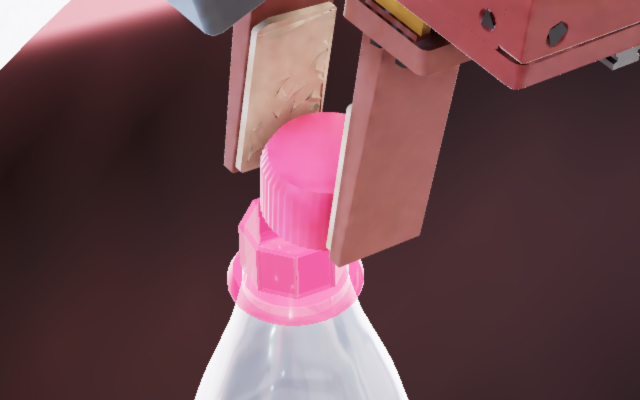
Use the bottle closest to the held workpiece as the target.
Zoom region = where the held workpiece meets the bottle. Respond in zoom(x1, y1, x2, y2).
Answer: zoom(150, 60, 450, 360)
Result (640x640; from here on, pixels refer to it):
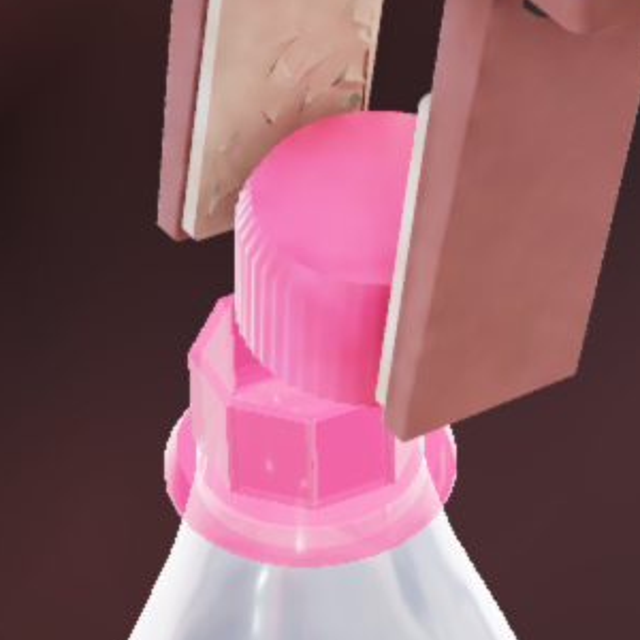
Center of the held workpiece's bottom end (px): [378, 308]
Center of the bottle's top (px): [305, 347]
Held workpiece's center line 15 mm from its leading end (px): [381, 203]
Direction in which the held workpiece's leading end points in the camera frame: [-0.02, 0.73, 0.68]
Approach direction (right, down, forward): [0.03, 0.76, 0.64]
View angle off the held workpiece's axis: 47°
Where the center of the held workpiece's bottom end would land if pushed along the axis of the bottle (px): [379, 353]
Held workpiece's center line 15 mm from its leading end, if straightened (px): [374, 198]

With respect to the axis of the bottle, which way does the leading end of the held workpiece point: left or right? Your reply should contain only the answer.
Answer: Left

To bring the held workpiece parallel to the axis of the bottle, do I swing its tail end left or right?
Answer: Left

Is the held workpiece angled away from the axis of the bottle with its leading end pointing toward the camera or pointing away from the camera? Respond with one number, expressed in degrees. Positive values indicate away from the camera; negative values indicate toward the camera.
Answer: +3

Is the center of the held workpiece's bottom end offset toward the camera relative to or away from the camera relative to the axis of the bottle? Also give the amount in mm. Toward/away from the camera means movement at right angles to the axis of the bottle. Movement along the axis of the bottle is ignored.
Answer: Toward, 1.6 mm

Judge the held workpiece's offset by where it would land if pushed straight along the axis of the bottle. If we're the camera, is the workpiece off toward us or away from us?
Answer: toward us
